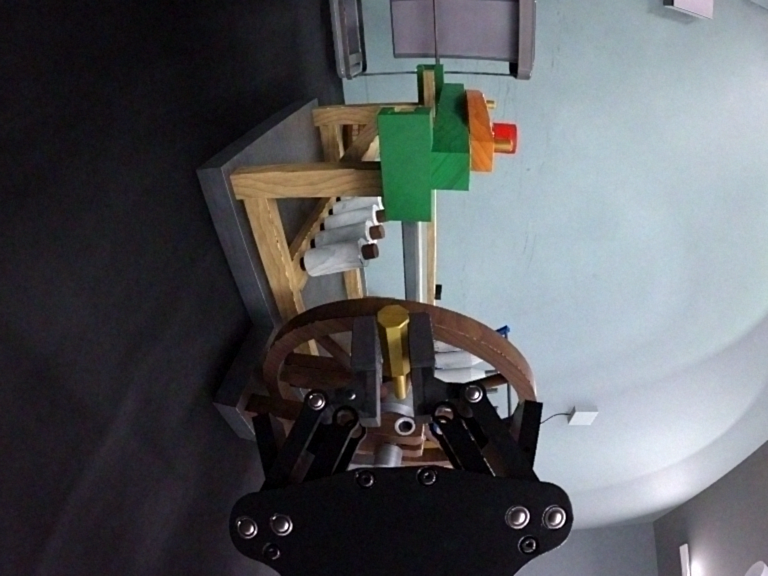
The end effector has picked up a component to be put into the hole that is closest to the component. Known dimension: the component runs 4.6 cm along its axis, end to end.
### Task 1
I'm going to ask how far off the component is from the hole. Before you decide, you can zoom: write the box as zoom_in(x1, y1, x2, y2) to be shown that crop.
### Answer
zoom_in(360, 300, 500, 440)
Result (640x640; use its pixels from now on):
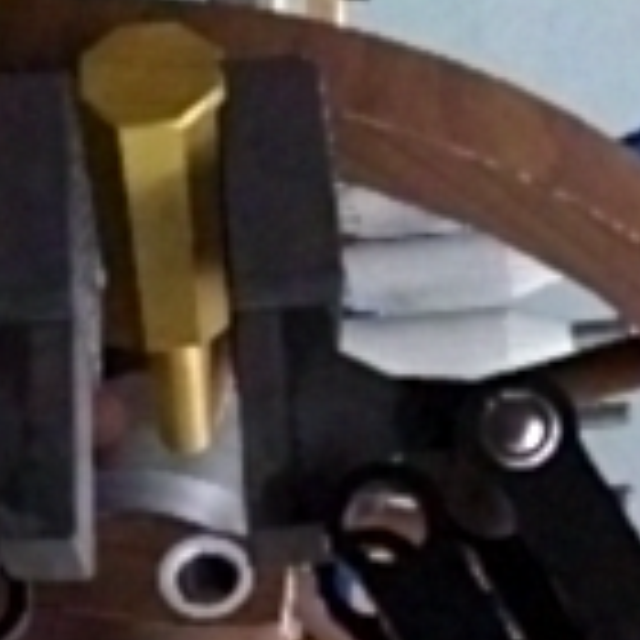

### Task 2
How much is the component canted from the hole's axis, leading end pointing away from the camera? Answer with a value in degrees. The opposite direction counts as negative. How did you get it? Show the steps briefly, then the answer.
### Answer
If it were straight, the component would be seen about 33° from end-on
It's seen about 33° from end-on
Its tail end leans 33 - 33 = 0°
=> 0

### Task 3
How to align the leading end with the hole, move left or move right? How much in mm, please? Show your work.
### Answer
Leading end at (186, 435), hole at (205, 576)
Gap along the axis ≈ 22.3 mm
Pushed straight in, it lands at (201, 556)
Its miss has a component of 2.1 px left
Scale that way ≈ 10.2 px/mm
Offset = 2.1 / 10.2 = 0.2 mm
=> 0.2 mm right
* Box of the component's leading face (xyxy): [158, 412, 214, 458]
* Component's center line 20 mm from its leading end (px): (173, 300)
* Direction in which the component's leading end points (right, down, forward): [0.09, 0.75, 0.65]
